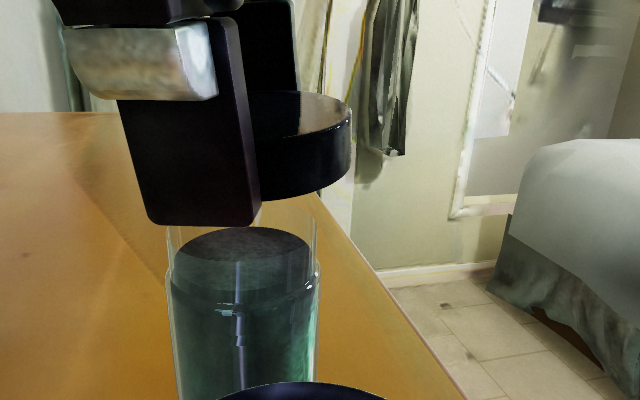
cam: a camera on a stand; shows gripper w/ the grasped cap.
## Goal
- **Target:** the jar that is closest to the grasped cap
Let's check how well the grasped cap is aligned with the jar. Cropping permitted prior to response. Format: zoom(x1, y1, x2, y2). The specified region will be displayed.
zoom(90, 30, 440, 380)
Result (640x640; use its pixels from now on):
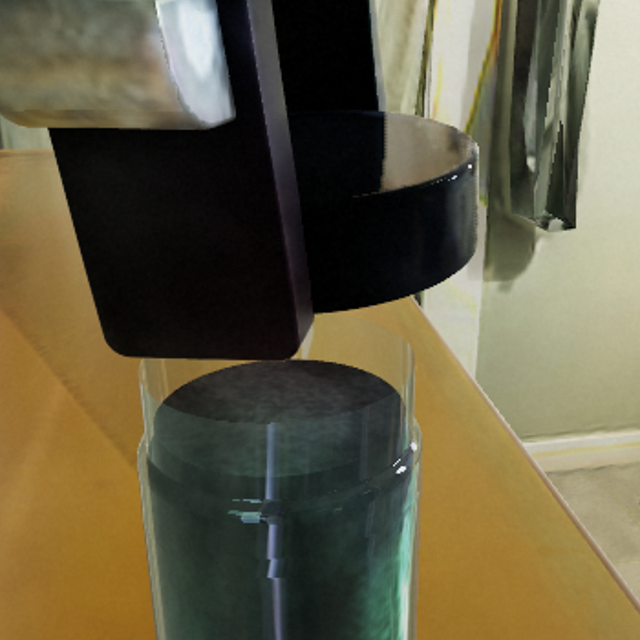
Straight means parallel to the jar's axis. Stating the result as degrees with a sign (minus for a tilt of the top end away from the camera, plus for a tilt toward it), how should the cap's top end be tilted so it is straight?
-6°
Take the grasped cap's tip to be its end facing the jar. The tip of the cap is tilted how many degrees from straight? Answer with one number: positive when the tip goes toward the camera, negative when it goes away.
-6°
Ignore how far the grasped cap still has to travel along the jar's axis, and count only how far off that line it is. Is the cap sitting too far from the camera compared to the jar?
No
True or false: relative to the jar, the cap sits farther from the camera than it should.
False
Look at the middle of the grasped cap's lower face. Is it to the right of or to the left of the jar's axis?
Right
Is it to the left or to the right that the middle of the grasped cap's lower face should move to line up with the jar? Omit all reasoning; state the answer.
Left
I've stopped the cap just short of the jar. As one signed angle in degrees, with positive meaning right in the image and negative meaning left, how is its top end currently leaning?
-4°
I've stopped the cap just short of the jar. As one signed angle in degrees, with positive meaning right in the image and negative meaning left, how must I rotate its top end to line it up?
4°
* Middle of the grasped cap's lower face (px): (314, 241)
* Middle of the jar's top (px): (282, 409)
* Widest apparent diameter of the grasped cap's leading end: 335 px
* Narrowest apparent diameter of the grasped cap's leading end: 126 px
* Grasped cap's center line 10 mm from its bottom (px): (308, 169)
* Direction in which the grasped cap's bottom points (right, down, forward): [0.02, 0.89, 0.46]
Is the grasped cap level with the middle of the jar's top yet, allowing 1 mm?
No
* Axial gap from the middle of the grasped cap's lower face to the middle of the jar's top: 26.2 mm
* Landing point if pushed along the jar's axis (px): (317, 412)
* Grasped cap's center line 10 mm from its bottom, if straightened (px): (312, 167)
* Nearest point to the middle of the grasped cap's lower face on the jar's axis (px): (276, 238)
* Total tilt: 7°
